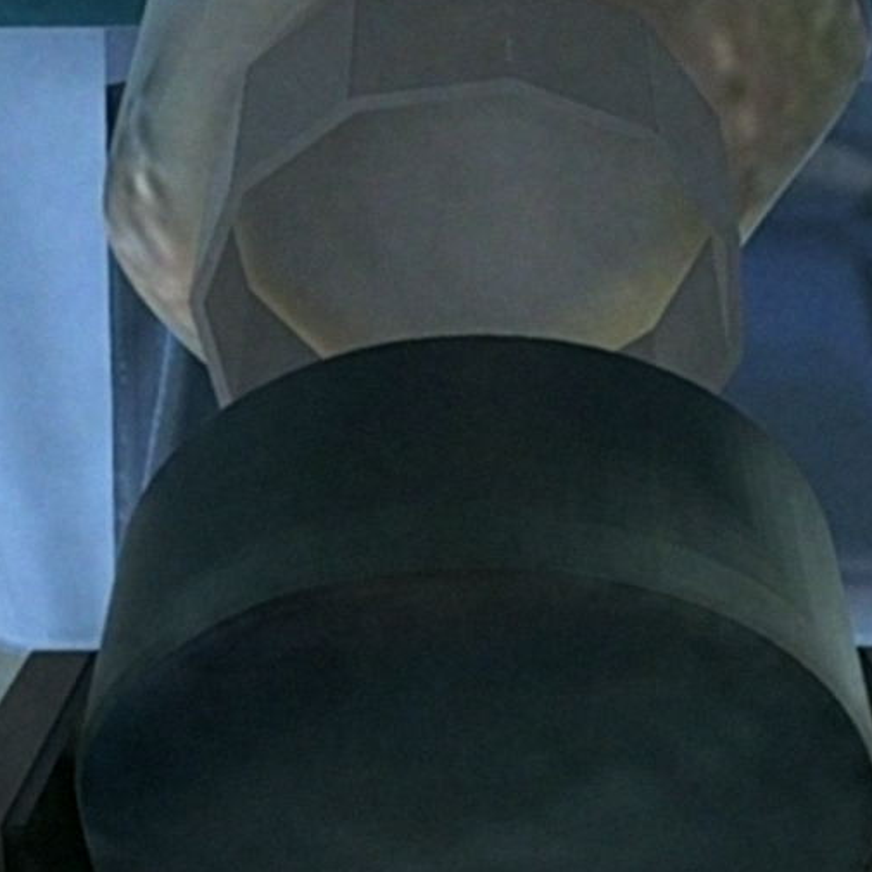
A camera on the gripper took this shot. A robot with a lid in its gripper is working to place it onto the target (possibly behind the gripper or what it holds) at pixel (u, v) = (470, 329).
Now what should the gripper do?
It's lined up and straight, so push it straight on.
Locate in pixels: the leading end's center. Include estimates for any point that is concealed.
(476, 617)
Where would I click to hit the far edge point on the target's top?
(472, 529)
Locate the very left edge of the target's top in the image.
(194, 333)
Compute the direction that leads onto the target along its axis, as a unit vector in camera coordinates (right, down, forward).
[0.01, -0.76, 0.65]
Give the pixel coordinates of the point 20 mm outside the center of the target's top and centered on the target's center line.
(471, 466)
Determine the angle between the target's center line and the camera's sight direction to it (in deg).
38
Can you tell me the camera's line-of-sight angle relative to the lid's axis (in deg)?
47
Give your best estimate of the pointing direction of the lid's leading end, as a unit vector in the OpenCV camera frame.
[0.00, -0.76, 0.65]
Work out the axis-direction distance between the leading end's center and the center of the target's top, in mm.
38
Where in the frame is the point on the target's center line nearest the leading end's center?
(472, 613)
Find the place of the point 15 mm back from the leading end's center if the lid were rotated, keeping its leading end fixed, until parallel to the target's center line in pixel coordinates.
(477, 754)
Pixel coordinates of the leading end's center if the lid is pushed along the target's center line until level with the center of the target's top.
(473, 334)
